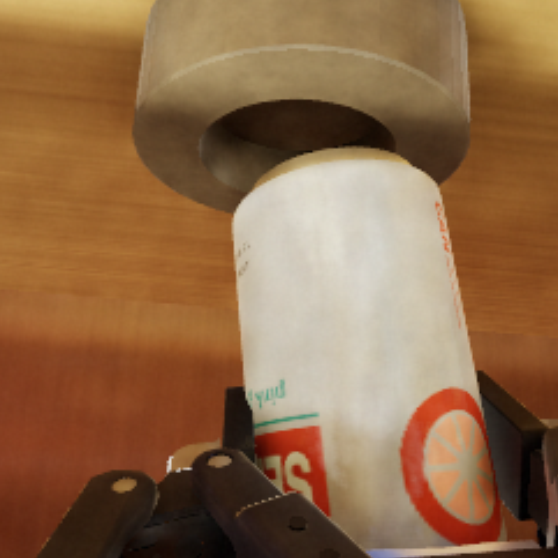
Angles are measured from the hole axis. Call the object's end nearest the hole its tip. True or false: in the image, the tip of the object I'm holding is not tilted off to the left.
False
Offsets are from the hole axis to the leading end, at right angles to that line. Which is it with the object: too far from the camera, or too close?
Too close to the camera, 9.6 mm.
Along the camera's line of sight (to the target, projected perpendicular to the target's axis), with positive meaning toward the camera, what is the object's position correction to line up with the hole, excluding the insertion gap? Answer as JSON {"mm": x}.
{"mm": -9.6}
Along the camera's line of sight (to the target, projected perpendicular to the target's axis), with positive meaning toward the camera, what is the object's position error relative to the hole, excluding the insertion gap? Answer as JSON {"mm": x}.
{"mm": 9.6}
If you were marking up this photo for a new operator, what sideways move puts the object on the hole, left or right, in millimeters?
Left, 10.5 mm
